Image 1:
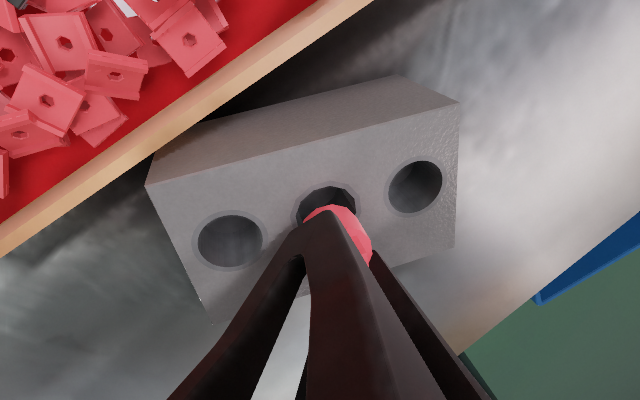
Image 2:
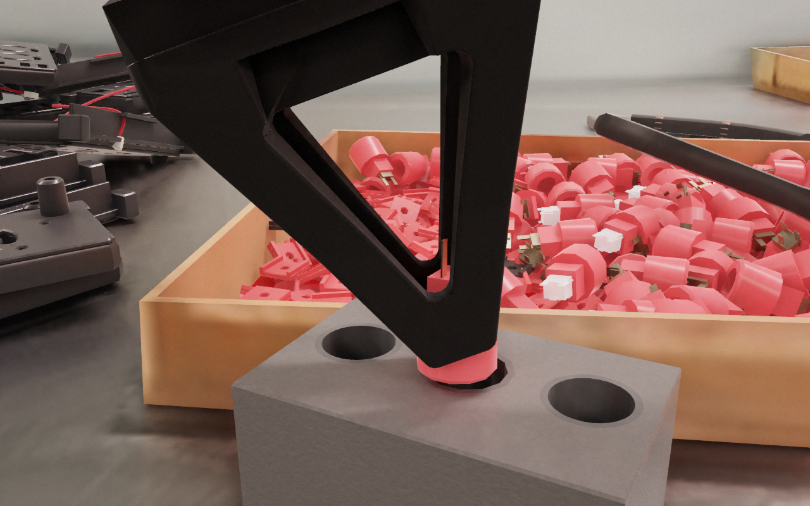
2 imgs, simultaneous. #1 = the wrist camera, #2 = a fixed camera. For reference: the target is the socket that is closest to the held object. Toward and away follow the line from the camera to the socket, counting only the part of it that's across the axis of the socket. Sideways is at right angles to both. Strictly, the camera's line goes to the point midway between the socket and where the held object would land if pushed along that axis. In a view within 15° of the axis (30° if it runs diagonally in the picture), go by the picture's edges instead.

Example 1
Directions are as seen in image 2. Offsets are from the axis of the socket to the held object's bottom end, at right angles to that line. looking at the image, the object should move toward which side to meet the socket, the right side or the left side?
the right side
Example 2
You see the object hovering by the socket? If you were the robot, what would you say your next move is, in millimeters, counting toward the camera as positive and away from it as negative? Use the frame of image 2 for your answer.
-3.6 mm
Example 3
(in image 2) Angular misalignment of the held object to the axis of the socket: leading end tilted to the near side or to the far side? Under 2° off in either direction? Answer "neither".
near side
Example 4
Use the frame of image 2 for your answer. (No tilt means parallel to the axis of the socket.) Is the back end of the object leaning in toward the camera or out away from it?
away
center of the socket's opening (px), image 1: (326, 214)
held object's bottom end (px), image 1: (328, 229)
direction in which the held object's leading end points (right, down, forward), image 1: [-0.21, -0.43, 0.88]
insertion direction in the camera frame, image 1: [-0.26, -0.48, 0.84]
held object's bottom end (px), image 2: (456, 368)
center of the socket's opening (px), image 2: (466, 368)
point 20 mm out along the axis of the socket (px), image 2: (468, 285)
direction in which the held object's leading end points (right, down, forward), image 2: [0.00, 0.96, 0.28]
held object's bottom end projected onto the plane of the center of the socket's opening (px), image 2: (456, 376)
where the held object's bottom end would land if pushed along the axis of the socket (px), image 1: (326, 226)
